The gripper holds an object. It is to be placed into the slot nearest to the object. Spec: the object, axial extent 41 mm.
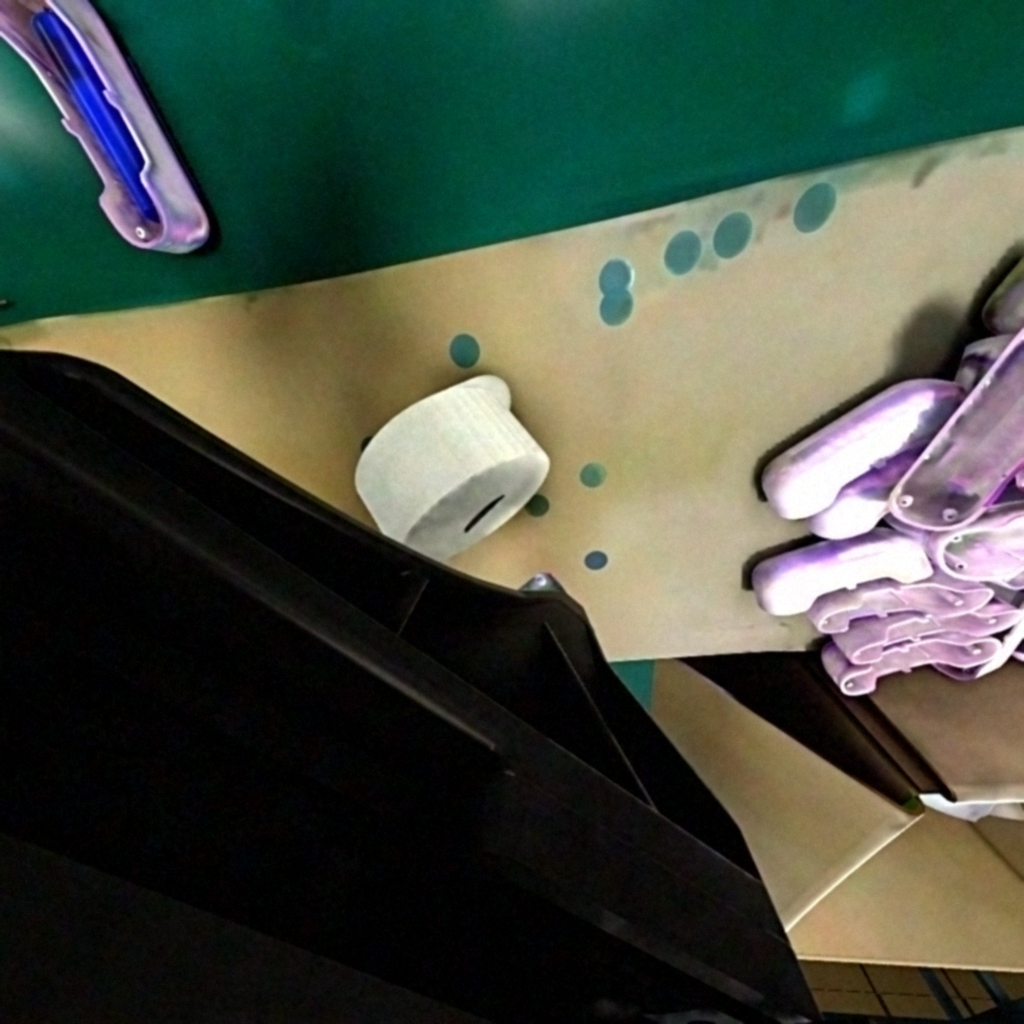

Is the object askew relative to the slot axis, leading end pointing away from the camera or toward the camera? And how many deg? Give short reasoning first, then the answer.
If it were straight, the object would be seen about 87° from end-on
It's seen about 88° from end-on
Its rear end leans 88 - 87 = 1° away from the camera, so its leading end points toward the camera
So: Toward, 1 degree
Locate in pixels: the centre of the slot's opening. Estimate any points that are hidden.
(481, 515)
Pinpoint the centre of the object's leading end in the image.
(527, 581)
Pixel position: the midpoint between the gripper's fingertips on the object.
(548, 615)
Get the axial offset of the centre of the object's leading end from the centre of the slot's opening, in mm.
32.9 mm
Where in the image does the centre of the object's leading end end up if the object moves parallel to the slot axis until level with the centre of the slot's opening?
(481, 517)
